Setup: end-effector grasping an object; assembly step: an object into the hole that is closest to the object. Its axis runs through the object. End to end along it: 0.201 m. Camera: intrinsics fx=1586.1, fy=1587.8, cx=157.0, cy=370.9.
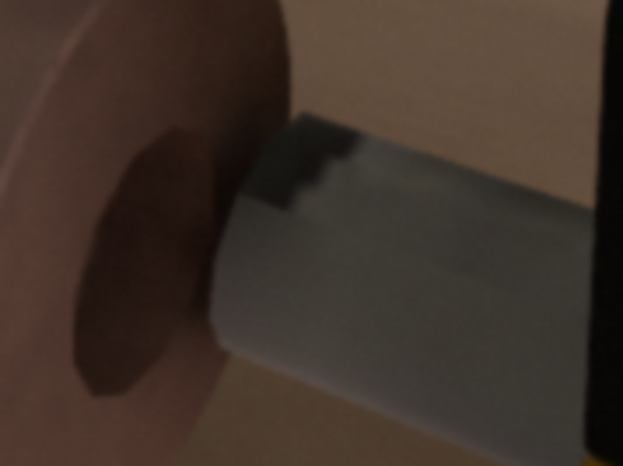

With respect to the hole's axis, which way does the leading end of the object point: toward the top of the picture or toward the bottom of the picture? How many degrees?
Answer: 2.8° up
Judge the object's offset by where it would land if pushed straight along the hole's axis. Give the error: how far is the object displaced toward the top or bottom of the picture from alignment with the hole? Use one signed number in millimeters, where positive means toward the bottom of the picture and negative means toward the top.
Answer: -7.1 mm
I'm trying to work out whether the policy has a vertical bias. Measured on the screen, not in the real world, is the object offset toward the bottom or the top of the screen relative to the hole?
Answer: Top
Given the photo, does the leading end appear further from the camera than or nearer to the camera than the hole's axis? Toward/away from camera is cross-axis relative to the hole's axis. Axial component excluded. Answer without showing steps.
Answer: further
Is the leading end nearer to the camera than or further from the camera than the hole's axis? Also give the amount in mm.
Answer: 19.0 mm further
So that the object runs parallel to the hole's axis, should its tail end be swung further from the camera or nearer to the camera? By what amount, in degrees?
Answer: 1.4° further
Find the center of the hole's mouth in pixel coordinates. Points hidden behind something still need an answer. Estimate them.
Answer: (147, 264)
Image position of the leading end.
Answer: (270, 232)
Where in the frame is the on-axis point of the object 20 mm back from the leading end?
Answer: (442, 297)
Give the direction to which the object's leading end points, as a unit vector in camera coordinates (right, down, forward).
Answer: [-0.84, -0.37, 0.39]
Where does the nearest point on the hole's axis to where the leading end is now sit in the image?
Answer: (184, 277)
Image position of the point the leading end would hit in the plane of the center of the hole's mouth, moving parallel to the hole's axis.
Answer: (237, 221)
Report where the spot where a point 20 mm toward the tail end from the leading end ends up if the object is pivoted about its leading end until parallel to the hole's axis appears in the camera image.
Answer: (446, 288)
